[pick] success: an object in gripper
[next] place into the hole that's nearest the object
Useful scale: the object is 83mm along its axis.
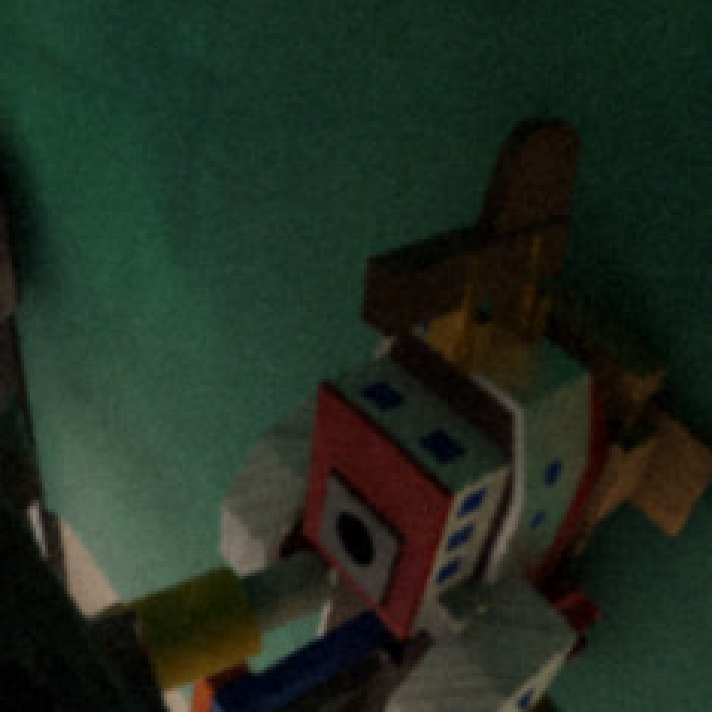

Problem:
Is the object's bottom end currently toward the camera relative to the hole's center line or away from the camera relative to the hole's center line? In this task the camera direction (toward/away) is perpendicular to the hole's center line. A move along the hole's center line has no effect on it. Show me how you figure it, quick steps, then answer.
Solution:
Leading end at (322, 576), hole at (355, 539)
Gap along the axis ≈ 17.0 mm
Pushed straight in, it lands at (376, 545)
Its miss has a component of 15.5 px toward the camera
Scale that way ≈ 2.03 px/mm
Offset = 15.5 / 2.03 = 7.6 mm
Final answer: Toward
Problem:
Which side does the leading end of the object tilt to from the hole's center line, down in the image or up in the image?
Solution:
Down
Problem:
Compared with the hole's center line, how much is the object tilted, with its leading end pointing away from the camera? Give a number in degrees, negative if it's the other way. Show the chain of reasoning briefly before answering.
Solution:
If it were straight, the object would be seen about 63° from end-on
It's seen about 71° from end-on
Its back end leans 71 - 63 = 8° away from the camera, so its leading end points toward the camera
Final answer: -8
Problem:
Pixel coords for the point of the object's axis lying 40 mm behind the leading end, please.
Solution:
(165, 640)
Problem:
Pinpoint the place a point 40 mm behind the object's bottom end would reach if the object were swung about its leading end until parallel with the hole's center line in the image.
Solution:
(177, 654)
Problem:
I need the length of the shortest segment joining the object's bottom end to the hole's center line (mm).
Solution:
8.6 mm
